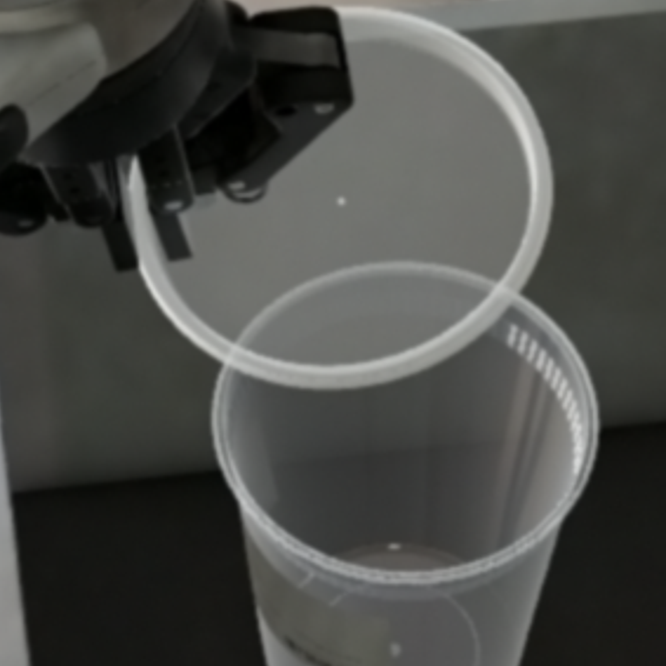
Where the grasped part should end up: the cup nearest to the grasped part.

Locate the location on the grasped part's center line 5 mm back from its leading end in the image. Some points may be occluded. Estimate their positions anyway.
x=339, y=193
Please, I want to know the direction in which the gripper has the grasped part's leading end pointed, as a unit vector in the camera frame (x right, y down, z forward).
[0.08, 0.42, 0.91]
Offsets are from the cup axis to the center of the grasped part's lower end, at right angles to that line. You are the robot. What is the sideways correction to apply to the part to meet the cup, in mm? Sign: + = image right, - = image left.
+20.8 mm
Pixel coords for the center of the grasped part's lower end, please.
x=341, y=201
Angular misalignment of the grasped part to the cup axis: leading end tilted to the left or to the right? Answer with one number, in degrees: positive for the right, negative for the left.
+7
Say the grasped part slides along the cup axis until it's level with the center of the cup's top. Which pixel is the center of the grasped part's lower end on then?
x=336, y=427
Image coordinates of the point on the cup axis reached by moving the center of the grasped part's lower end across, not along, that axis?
x=415, y=190
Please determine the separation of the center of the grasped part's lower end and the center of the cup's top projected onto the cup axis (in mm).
112.1 mm
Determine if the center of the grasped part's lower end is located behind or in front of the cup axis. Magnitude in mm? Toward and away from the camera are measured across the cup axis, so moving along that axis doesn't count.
in front, 4.7 mm
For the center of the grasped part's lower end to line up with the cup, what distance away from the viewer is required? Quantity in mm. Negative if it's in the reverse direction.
+4.7
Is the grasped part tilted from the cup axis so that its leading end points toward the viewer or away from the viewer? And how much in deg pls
away, 11°
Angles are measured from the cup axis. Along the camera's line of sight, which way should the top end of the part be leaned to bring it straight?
Away from the camera
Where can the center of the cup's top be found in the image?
x=405, y=416
